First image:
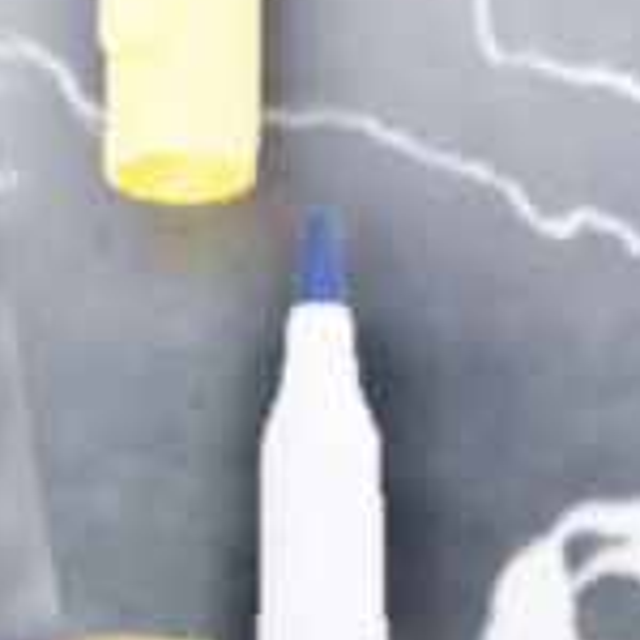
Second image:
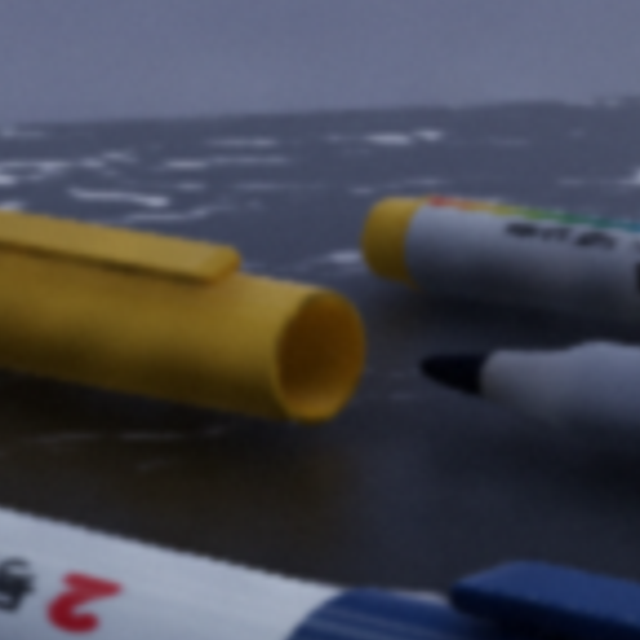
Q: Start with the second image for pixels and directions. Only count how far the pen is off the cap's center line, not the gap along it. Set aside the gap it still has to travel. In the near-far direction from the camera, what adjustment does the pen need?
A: Move it nearer the camera.
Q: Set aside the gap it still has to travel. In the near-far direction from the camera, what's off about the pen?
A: It's too far from the camera.
